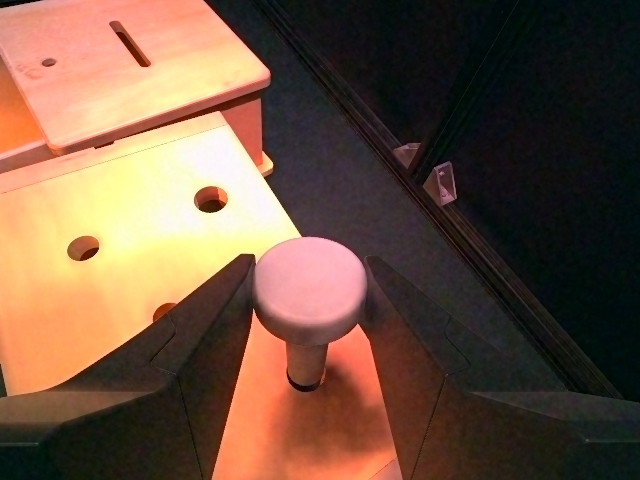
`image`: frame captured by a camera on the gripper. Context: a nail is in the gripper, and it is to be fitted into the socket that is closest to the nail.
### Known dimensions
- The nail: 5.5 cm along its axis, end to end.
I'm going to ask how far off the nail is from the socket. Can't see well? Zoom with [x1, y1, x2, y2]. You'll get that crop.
[220, 280, 370, 430]
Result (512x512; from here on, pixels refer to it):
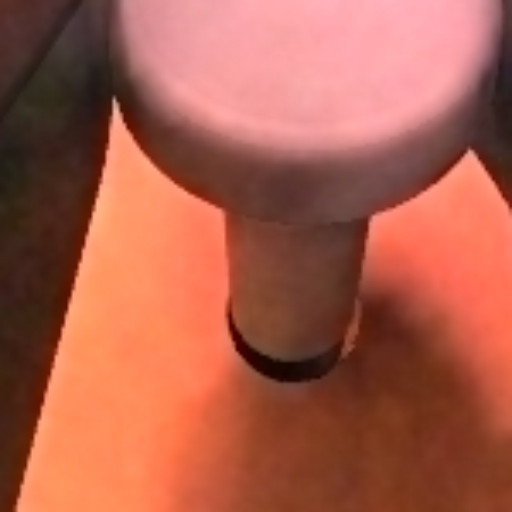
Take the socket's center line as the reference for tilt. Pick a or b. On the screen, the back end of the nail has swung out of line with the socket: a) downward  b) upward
b
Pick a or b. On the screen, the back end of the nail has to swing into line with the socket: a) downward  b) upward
a
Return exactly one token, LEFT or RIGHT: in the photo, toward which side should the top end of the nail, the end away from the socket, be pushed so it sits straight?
RIGHT
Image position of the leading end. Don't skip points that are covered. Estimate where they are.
(292,301)
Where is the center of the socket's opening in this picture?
(294,310)
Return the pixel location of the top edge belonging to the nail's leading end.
(293,243)
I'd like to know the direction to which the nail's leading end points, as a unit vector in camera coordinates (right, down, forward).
[-0.05, 0.73, 0.69]
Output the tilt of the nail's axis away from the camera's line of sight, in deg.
27
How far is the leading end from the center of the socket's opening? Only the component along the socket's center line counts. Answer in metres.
Hard to tell when looking along the axis: roughly 0.003 to 0.019 m. A side view would settle it.
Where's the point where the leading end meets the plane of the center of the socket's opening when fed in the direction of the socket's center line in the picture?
(287,311)
